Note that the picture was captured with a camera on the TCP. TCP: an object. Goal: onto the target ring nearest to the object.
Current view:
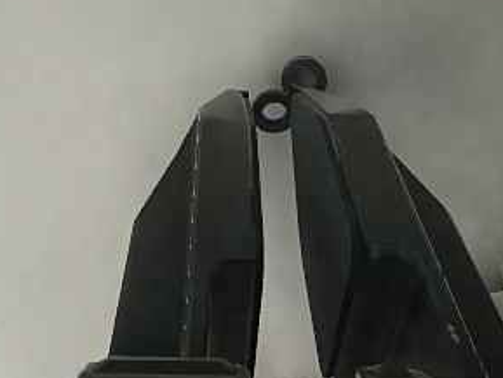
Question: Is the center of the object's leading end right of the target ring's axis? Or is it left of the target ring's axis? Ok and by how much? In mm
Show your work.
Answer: Leading end at (273, 108), target ring at (304, 81)
Gap along the axis ≈ 2.3 mm
Pushed straight on, it lands at (273, 106)
Its miss has a component of 30.1 px left
Scale that way ≈ 4.82 px/mm
Offset = 30.1 / 4.82 = 6.2 mm
Answer: left, 6.2 mm
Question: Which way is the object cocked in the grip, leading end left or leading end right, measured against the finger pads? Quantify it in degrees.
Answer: Can't tell exactly from this view: somewhere between 6 degrees left and 33 degrees right. I'd look again from closer, or from another side.
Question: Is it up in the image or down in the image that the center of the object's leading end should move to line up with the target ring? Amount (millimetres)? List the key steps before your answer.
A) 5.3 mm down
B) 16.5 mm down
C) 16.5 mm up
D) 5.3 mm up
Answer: Leading end at (273, 108), target ring at (304, 81)
Gap along the axis ≈ 2.3 mm
Pushed straight on, it lands at (273, 106)
Its miss has a component of 25.0 px down in the image
Scale that way ≈ 4.68 px/mm
Offset = 25.0 / 4.68 = 5.3 mm
Answer: D
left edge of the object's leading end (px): (250, 109)
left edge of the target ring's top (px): (281, 81)
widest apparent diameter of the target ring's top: 46 px
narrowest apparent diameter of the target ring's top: 45 px
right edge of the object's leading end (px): (296, 108)
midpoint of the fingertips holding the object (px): (273, 99)
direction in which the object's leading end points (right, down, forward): [0.01, -0.45, 0.89]
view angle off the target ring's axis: 12 degrees
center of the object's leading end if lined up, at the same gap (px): (305, 83)
